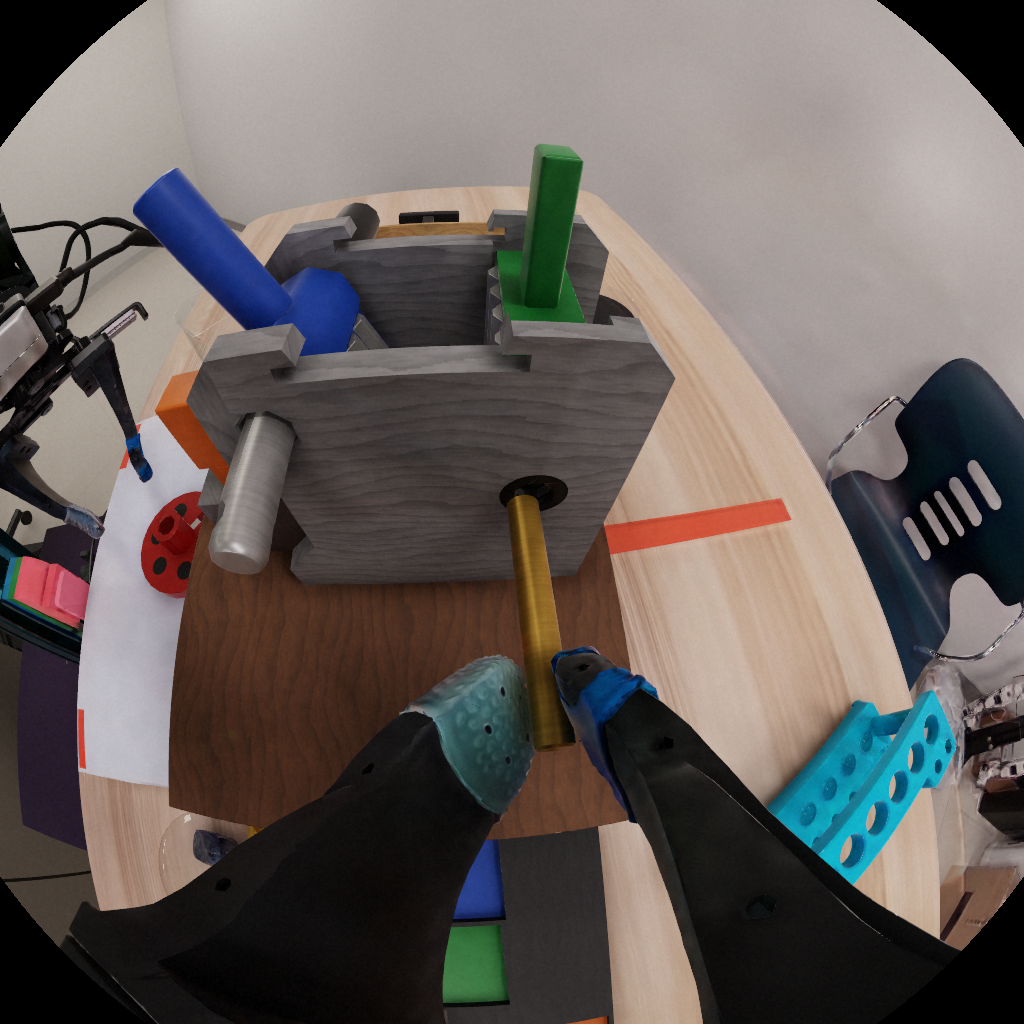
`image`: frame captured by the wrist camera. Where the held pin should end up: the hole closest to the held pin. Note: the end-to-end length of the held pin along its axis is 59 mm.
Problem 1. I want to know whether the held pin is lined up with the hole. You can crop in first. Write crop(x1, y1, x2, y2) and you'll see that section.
crop(430, 430, 650, 650)
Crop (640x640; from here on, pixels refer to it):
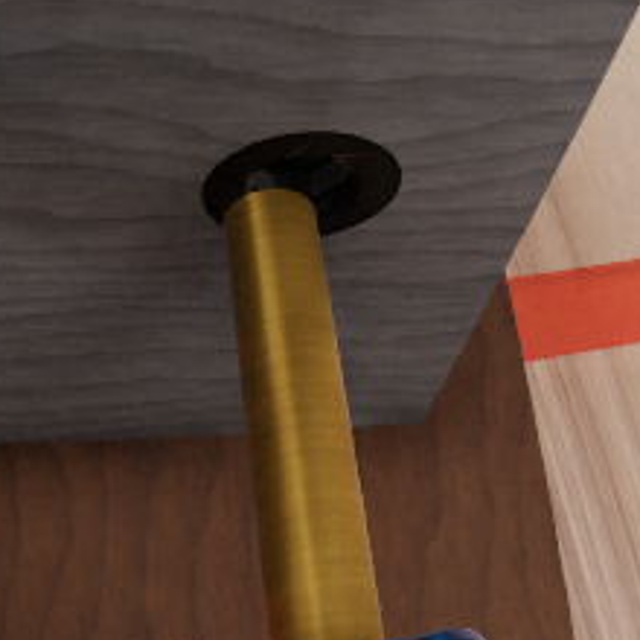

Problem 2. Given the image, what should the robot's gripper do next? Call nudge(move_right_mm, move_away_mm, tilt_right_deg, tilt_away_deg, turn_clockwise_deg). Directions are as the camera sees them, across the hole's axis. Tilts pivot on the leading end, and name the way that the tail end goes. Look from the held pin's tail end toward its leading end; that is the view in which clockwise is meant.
nudge(3.2, 1.9, -2, 8, 0)
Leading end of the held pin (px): x=268, y=213
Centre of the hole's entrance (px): x=302, y=187
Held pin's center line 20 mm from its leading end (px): x=296, y=413
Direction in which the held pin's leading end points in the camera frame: [-0.09, -0.79, 0.61]
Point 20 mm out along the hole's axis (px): x=324, y=395
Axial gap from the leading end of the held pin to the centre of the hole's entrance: 3.4 mm
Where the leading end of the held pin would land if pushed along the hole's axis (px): x=265, y=180
